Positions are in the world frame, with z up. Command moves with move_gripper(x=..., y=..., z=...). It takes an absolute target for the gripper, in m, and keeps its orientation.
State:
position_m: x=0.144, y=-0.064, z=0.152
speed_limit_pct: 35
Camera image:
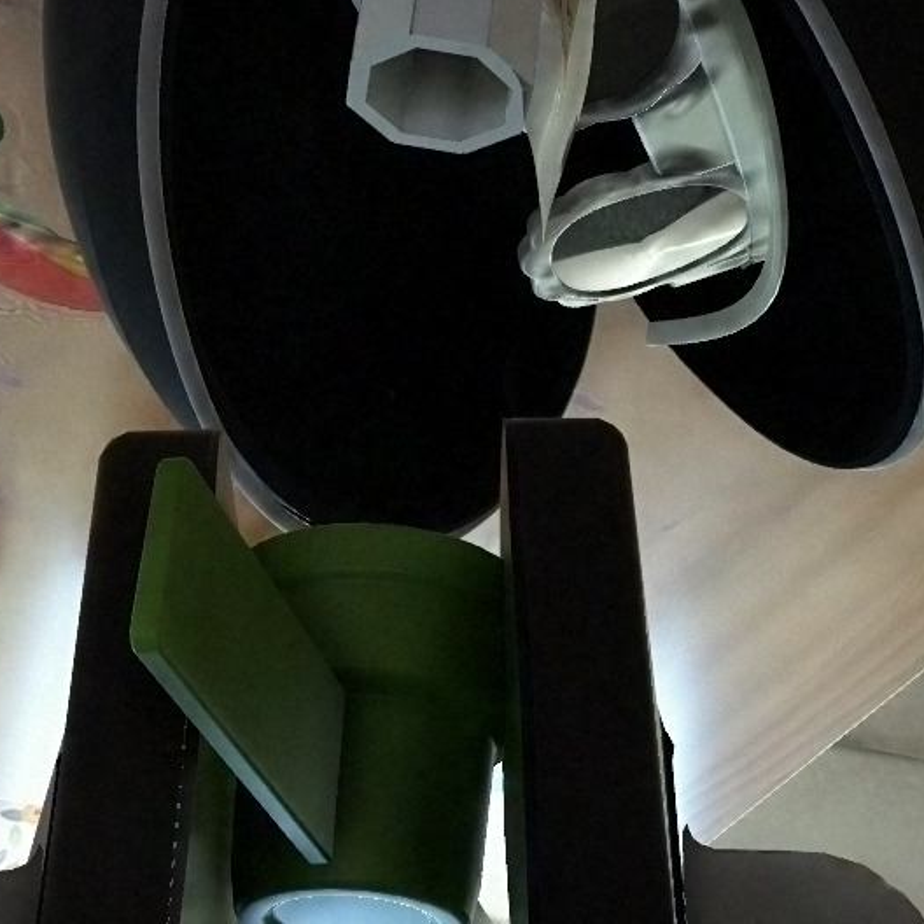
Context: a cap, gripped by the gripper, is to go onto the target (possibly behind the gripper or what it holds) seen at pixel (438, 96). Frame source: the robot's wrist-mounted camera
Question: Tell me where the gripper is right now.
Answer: x=0.144, y=-0.064, z=0.152

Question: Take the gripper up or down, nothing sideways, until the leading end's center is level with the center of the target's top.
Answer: move_gripper(x=0.144, y=-0.064, z=0.119)

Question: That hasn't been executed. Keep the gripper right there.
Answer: move_gripper(x=0.144, y=-0.064, z=0.152)
